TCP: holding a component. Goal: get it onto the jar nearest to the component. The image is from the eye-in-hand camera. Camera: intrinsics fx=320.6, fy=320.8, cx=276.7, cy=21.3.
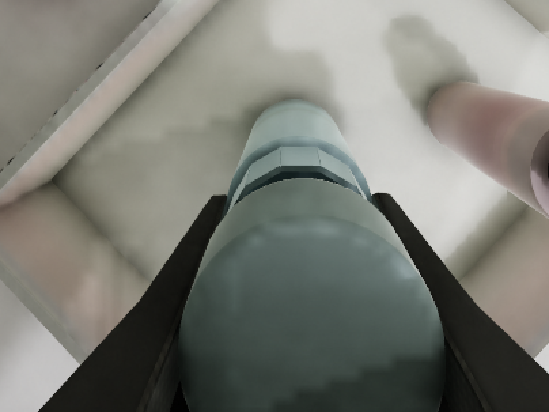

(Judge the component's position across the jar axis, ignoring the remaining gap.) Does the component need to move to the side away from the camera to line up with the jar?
No
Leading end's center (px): (304, 281)
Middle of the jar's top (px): (301, 244)
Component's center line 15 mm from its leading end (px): (310, 354)
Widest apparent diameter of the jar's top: 165 px
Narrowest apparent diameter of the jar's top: 156 px
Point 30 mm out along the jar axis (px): (310, 390)
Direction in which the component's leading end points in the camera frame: [0.03, 0.05, 1.00]
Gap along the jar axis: 7.7 mm
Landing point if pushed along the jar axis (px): (303, 255)
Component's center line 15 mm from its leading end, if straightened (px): (309, 354)
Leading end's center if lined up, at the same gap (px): (302, 269)
